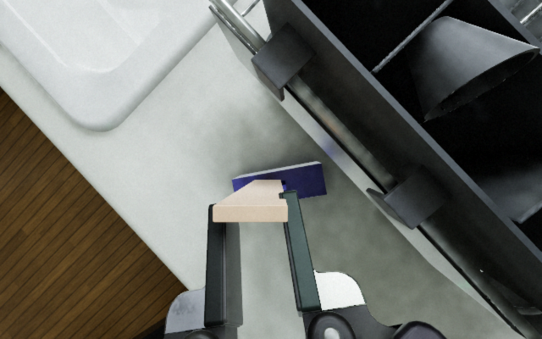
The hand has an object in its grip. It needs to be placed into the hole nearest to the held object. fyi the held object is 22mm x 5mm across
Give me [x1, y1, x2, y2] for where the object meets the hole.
[220, 140, 320, 240]
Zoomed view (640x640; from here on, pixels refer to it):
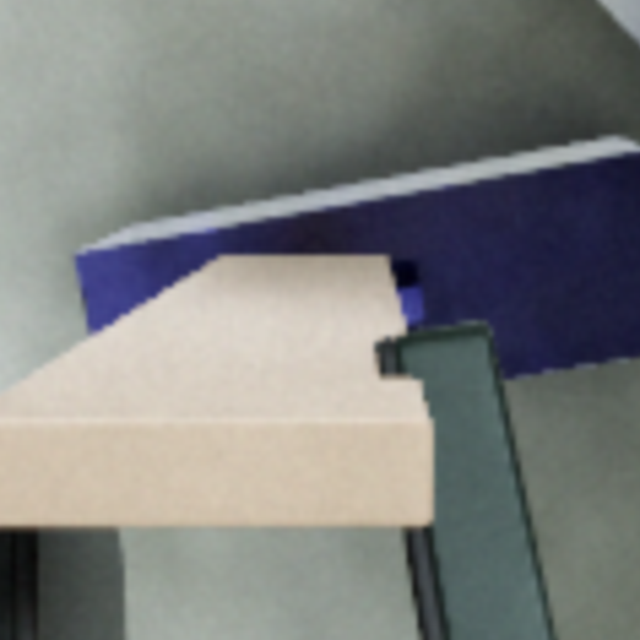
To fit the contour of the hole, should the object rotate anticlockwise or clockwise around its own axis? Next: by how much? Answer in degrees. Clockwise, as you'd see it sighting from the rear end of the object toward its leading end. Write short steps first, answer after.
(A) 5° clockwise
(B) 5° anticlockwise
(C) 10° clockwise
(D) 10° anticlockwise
Across its leading end, its midline runs from (220, 274) to (387, 273)
Matched to the hole, that would run from (221, 288) to (386, 258)
So it's rolled about 10° clockwise
Answer: D
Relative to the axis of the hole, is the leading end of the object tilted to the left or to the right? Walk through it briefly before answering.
Leading end at (303, 273)
50 mm back along its center line: (284, 308)
If it were straight, that would be at (254, 337)
The difference has a component of 29.8 px to the right
At about 10.01 px/mm, that's 29.8 / 10.01 = 3.0 mm
Its rear end leans asin(3.0 / 50) = 3° that way, so its leading end points to the left
Answer: Left
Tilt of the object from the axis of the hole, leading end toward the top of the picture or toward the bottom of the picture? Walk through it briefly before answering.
Leading end at (303, 273)
50 mm back along its center line: (284, 308)
If it were straight, that would be at (254, 337)
The difference has a component of 29.4 px toward the top of the picture
At about 9.99 px/mm, that's 29.4 / 9.99 = 2.9 mm
Its rear end leans asin(2.9 / 50) = 3° that way, so its leading end points toward the bottom of the picture
Answer: Down
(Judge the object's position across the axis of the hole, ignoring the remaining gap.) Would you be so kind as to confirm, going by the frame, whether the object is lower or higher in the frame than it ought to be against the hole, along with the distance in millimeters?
Higher, 4.8 mm
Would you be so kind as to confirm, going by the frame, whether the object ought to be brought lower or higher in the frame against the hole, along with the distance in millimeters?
Lower, 4.8 mm
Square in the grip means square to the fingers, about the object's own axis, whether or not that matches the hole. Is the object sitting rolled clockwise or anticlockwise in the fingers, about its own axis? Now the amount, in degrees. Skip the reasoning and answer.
9° clockwise
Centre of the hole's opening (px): (327, 305)
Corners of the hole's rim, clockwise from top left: (229, 291), (414, 258), (426, 320), (240, 352)
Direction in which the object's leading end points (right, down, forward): [0.02, -0.01, 1.00]
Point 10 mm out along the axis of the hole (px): (320, 317)
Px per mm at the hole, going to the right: 7.4
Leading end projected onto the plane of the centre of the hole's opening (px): (306, 270)
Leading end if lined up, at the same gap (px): (324, 310)
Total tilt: 5°
